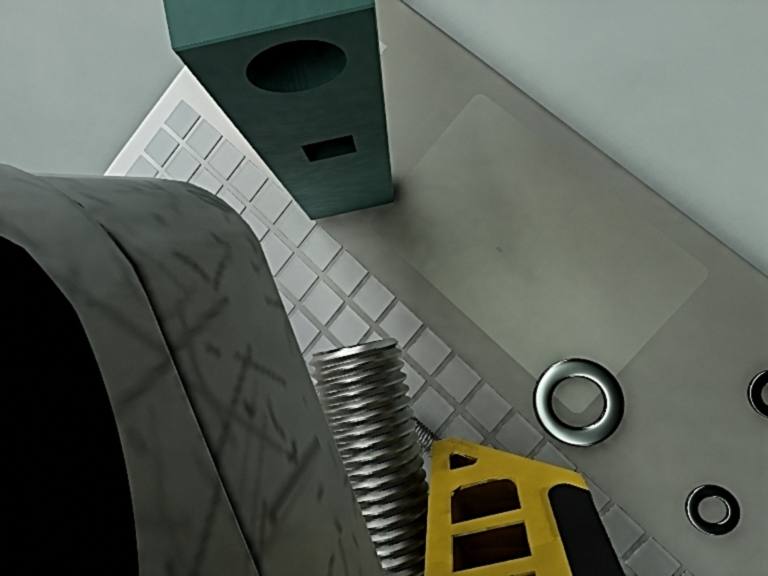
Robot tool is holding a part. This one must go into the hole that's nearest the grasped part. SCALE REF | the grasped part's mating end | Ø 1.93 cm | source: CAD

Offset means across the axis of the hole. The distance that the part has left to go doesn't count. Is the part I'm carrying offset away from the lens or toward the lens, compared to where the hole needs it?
It's offset toward the lens.
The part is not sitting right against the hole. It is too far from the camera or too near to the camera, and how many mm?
Too near to the camera, by 2.8 mm.
